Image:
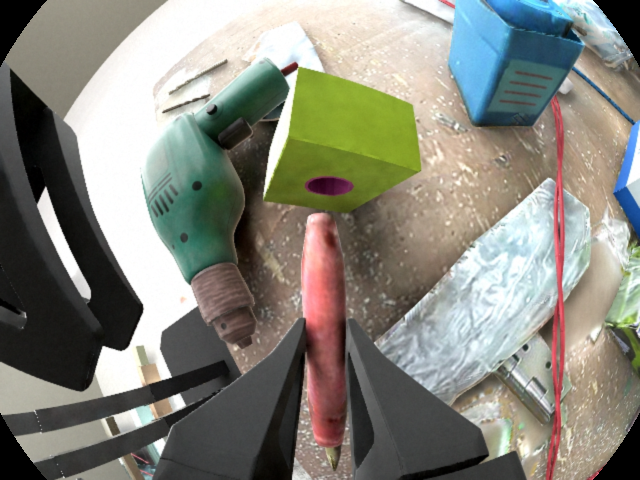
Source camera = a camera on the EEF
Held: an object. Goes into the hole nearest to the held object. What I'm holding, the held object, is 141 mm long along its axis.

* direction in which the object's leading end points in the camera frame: [-0.03, -0.98, 0.18]
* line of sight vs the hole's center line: 67.8 degrees

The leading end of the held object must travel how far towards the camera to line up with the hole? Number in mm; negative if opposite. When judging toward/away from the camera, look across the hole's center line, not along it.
0.1
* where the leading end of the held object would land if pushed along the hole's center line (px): (322, 186)
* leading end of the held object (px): (320, 216)
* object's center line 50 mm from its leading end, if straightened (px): (314, 324)
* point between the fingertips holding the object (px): (326, 328)
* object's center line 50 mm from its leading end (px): (323, 324)
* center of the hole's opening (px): (328, 186)

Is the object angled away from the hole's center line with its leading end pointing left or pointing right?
left

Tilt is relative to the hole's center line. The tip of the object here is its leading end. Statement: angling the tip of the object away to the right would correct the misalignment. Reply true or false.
true

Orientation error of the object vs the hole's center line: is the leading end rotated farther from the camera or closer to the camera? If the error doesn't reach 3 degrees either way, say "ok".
ok
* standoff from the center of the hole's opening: 15.5 mm
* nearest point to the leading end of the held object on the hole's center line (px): (327, 217)
